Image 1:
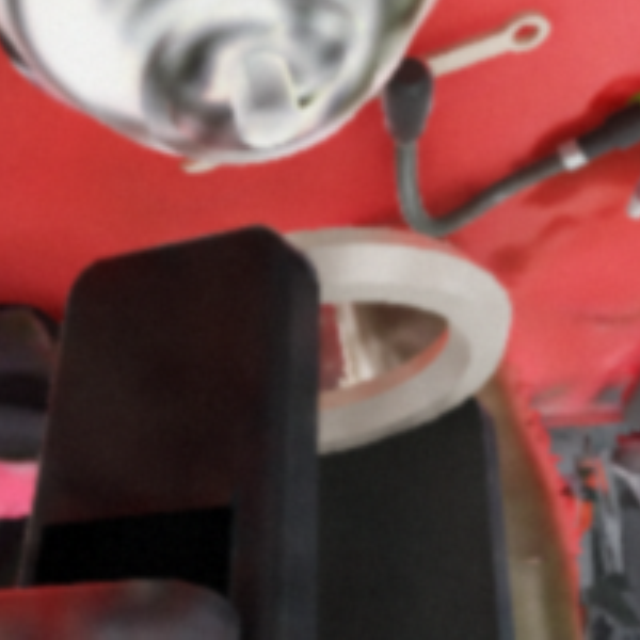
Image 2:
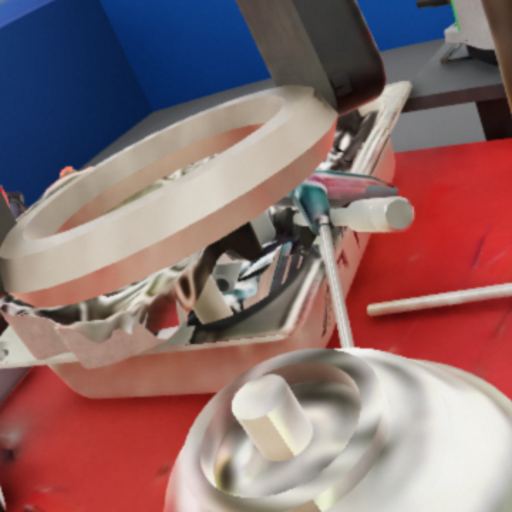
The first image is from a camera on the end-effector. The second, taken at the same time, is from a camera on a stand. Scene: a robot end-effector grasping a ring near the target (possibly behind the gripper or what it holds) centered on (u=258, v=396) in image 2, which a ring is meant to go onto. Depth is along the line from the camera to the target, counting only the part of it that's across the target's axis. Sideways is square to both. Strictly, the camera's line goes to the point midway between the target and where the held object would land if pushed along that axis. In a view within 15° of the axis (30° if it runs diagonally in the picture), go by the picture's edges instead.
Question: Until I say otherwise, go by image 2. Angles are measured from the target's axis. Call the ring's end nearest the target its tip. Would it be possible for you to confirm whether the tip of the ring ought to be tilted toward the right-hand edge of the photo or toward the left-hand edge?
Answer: It ought to be tilted toward the right-hand edge.
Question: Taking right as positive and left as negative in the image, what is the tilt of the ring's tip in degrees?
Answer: -1.8°
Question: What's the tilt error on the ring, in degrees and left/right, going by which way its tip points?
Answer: 1.8° left
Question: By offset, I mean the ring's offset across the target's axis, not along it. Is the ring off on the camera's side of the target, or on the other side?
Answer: the other side
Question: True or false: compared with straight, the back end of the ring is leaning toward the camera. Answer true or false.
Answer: false
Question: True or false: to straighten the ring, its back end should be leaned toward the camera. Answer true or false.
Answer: true
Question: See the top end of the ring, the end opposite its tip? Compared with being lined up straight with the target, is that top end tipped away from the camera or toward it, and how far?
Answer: Away from the camera, 4.4 degrees.
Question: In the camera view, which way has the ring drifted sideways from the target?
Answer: To the right
